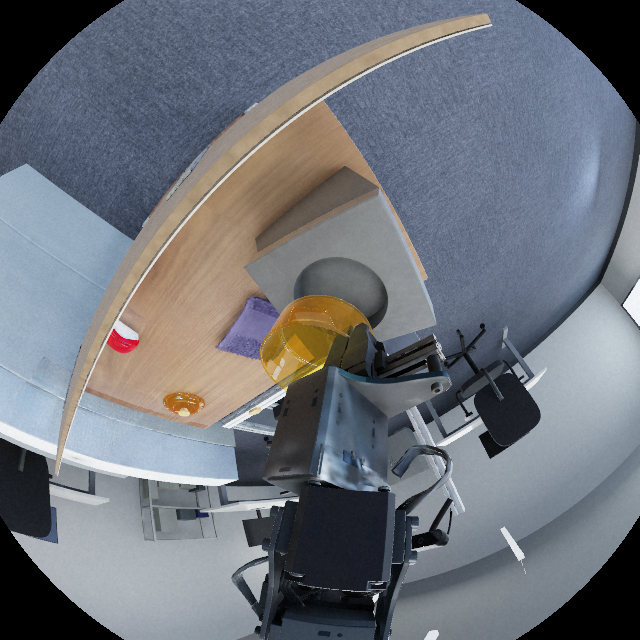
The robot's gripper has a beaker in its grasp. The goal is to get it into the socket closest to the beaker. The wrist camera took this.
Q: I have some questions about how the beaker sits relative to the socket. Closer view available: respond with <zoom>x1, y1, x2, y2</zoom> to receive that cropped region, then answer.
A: <zoom>280, 210, 480, 410</zoom>
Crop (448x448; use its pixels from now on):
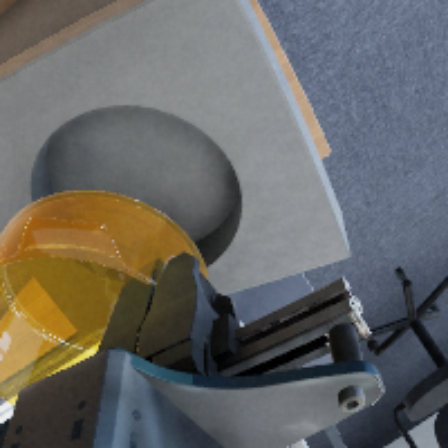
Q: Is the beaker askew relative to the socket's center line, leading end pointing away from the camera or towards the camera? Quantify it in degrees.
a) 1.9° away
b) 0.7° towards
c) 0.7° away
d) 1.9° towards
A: a
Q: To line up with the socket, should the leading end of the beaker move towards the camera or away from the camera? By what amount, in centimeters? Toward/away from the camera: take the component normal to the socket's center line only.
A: 1.8 cm towards
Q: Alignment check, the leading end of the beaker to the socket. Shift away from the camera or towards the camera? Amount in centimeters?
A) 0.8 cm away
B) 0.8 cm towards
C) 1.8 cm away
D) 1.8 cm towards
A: D
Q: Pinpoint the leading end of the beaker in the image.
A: (100, 280)
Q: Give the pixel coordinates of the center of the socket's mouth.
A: (133, 203)
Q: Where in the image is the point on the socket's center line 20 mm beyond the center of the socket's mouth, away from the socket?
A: (125, 235)
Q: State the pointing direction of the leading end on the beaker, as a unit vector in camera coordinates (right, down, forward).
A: [0.21, -0.59, 0.78]
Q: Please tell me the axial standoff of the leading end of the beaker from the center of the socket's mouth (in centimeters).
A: 2.7
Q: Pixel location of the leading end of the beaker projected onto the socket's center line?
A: (121, 247)
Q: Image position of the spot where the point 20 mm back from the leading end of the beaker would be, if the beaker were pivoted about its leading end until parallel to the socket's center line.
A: (89, 318)
